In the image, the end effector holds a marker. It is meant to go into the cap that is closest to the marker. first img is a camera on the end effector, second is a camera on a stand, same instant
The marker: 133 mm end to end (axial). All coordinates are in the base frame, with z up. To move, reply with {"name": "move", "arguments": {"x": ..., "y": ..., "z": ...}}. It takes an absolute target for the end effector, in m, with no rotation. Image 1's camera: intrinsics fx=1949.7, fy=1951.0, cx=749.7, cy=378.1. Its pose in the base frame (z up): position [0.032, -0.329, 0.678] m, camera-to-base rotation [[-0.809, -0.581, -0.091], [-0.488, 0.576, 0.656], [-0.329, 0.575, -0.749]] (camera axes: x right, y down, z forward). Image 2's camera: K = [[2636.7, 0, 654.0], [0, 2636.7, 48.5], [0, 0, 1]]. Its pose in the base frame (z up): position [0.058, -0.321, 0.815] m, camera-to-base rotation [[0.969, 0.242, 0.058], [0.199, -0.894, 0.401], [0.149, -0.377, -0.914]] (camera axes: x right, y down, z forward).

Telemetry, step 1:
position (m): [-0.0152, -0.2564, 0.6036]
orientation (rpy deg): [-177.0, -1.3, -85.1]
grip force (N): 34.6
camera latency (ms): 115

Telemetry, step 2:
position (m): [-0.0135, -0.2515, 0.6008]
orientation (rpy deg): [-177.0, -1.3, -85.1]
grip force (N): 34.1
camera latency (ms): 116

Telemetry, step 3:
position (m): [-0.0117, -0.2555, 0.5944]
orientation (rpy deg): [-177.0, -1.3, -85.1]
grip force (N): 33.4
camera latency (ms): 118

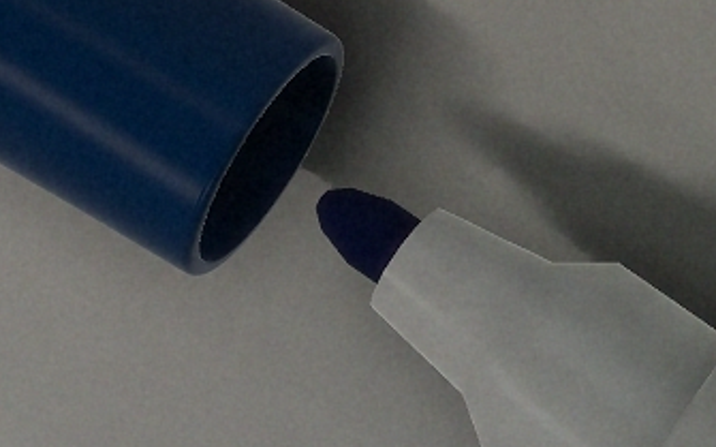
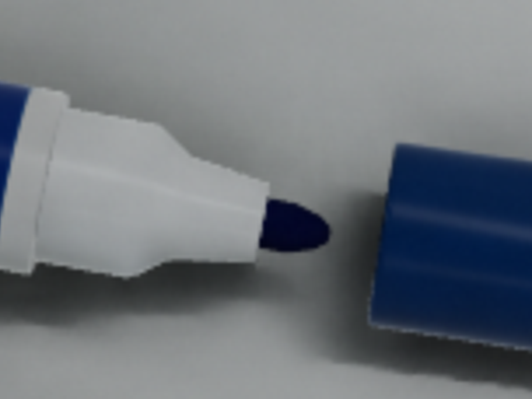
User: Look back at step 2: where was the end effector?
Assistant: [-0.0135, -0.2515, 0.6008]
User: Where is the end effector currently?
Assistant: [-0.0117, -0.2555, 0.5944]
